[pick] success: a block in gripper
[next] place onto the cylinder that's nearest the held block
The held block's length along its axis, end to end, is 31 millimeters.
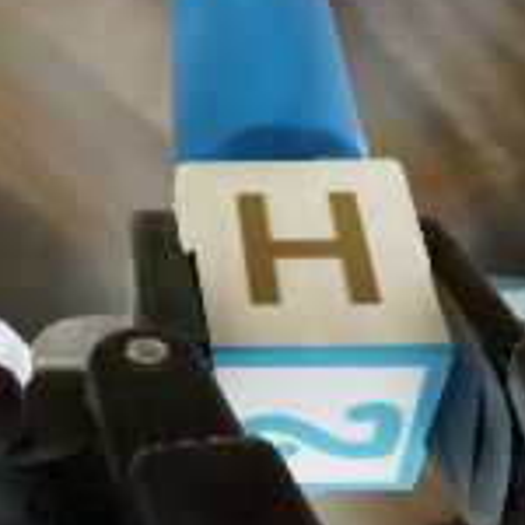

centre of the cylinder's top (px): (274, 203)
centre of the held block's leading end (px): (277, 231)
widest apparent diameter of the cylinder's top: 202 px
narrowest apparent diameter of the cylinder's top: 155 px
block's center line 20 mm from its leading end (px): (298, 351)
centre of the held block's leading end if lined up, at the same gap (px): (278, 231)
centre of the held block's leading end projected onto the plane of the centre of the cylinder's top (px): (273, 202)
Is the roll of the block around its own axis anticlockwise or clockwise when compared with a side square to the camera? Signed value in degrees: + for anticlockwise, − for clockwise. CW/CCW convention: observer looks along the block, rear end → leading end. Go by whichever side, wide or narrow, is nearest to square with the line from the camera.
-11
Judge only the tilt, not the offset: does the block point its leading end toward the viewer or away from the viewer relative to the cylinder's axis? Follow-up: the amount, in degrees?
8° toward
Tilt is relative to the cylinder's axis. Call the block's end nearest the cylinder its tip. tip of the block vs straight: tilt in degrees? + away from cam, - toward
-8°
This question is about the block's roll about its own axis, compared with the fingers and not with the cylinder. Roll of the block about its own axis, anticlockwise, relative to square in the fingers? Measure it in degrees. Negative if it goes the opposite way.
2
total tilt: 8°
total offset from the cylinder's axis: 0.1 mm
